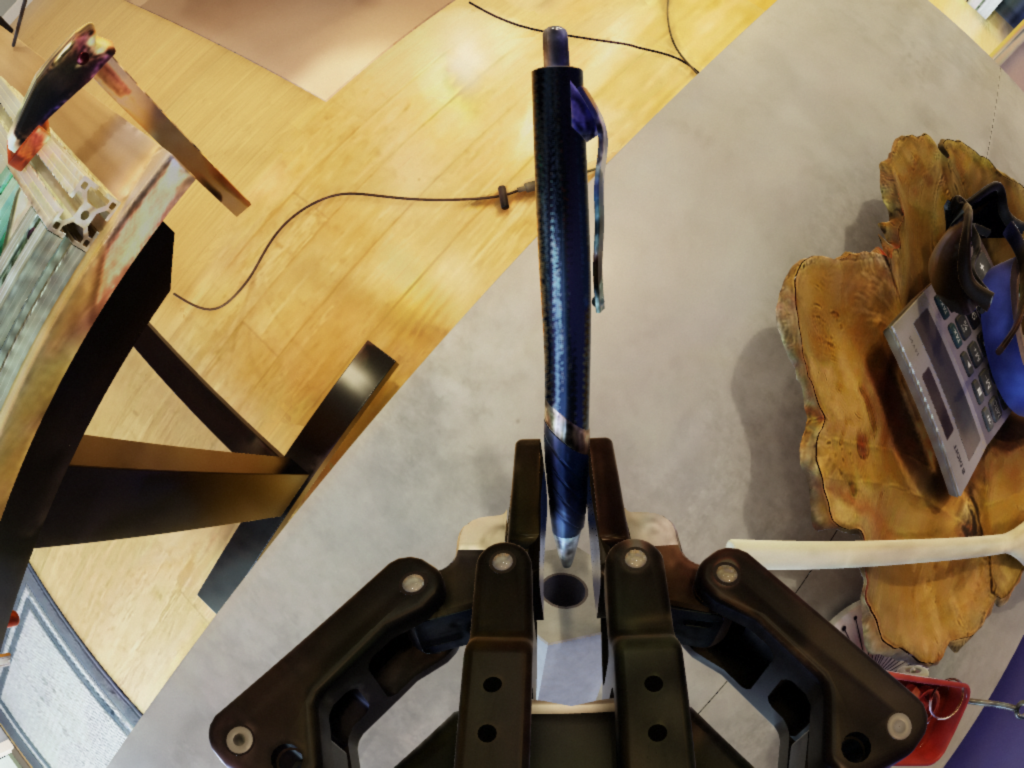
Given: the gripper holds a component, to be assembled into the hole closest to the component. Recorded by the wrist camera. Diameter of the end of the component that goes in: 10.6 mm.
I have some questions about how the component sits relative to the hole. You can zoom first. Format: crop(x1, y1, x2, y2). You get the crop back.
crop(460, 430, 660, 630)
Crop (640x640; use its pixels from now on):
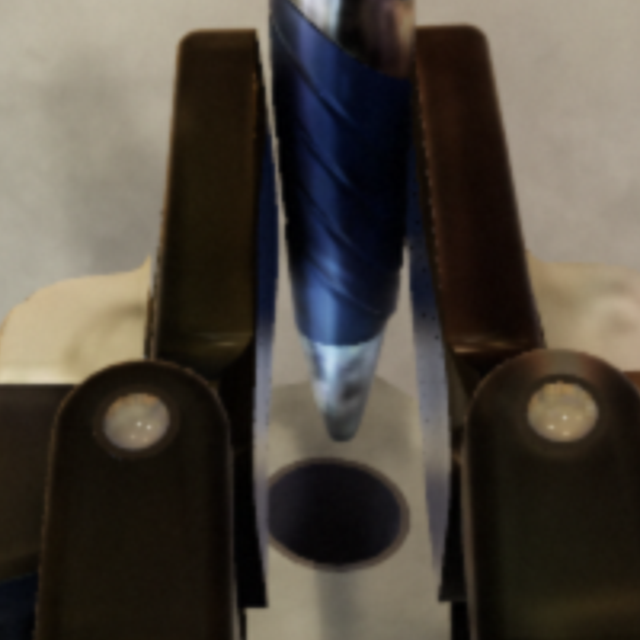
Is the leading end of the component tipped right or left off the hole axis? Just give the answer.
right
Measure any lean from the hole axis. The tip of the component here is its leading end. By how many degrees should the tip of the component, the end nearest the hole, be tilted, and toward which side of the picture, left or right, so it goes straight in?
6° to the left
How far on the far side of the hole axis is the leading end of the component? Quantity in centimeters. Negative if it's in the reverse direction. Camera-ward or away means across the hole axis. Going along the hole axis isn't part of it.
+0.70
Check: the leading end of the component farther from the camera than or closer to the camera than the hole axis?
farther
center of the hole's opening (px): [331, 512]
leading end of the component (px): [341, 431]
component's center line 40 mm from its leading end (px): [344, 86]
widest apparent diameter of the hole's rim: 141 px
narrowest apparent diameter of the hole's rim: 100 px
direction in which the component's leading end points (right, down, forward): [0.05, 0.91, 0.41]
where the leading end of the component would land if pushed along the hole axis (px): [336, 461]
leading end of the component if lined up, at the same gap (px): [337, 483]
